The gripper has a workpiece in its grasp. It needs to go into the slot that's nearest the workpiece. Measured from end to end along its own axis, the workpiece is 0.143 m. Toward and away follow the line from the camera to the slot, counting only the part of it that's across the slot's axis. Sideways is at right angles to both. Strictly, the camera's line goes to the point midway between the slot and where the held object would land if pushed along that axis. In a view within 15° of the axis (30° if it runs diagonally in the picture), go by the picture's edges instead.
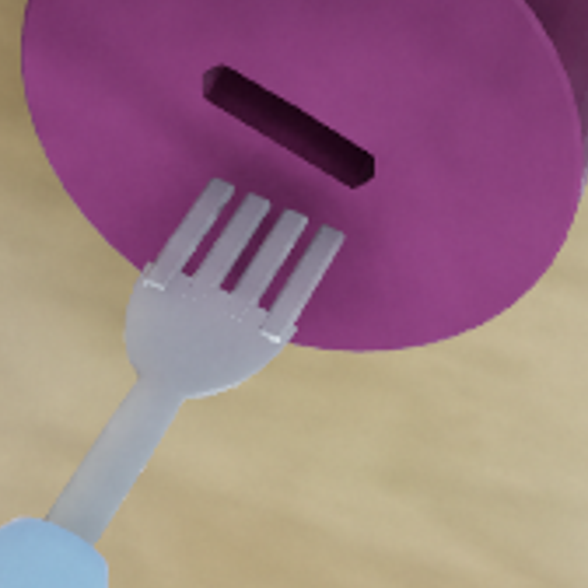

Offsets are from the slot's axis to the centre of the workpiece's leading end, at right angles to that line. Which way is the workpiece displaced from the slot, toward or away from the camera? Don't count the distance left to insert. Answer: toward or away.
away
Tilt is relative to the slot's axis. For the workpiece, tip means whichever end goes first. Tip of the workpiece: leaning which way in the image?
Right
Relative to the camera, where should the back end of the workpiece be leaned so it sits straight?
Toward the camera
